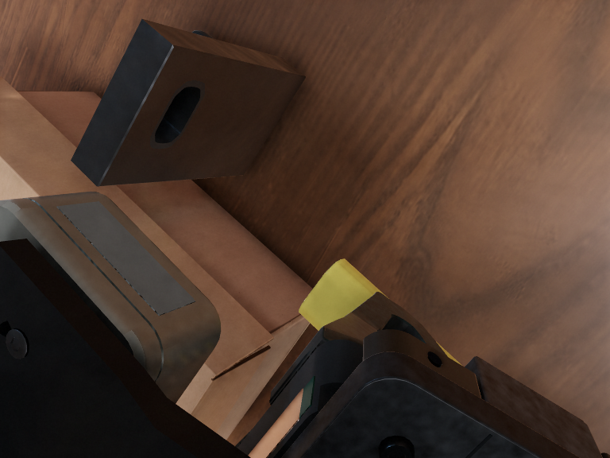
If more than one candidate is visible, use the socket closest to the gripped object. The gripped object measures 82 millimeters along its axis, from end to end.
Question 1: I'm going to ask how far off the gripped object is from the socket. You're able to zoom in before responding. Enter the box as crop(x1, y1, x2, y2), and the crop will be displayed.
crop(50, 0, 400, 350)
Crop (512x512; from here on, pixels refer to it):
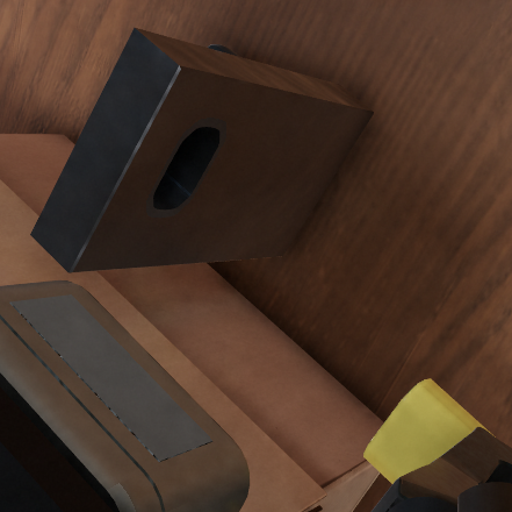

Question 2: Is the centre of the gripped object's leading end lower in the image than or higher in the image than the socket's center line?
lower

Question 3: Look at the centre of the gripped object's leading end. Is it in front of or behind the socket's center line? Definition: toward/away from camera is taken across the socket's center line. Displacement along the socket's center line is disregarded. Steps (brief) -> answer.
Leading end at (396,417), socket at (186,169)
Gap along the axis ≈ 87.6 mm
Pushed straight in, it lands at (150,192)
Its miss has a component of 11.1 px toward the viewer
Scale that way ≈ 2.05 px/mm
Offset = 11.1 / 2.05 = 5.4 mm
Answer: in front
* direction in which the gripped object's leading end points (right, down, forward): [-0.72, -0.64, 0.28]
